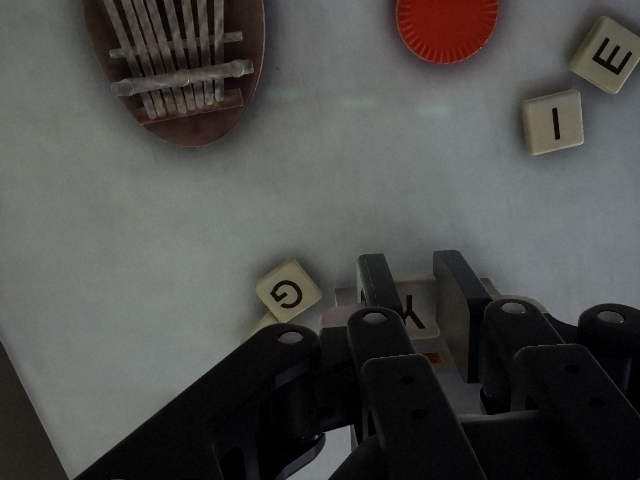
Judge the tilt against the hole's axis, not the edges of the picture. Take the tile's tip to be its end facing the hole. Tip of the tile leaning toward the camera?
No
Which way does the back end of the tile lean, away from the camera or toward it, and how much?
Toward the camera, 2 degrees.
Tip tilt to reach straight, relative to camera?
2° toward the camera.
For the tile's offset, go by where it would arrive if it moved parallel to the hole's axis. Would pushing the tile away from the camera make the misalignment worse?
Yes
